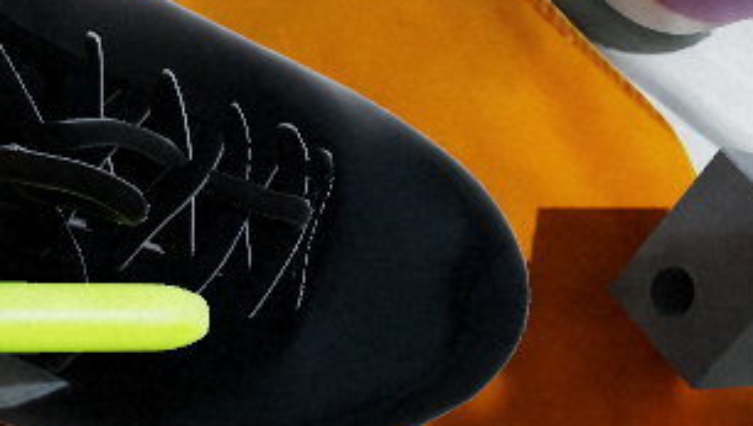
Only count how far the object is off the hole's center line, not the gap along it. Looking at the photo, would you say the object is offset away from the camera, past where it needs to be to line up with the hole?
No
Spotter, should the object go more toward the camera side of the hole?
No
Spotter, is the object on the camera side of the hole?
Yes
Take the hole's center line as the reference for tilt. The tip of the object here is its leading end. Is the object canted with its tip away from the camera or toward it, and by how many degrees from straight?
Tip toward the camera, 14°
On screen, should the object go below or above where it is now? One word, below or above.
above
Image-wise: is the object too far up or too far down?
Too far down
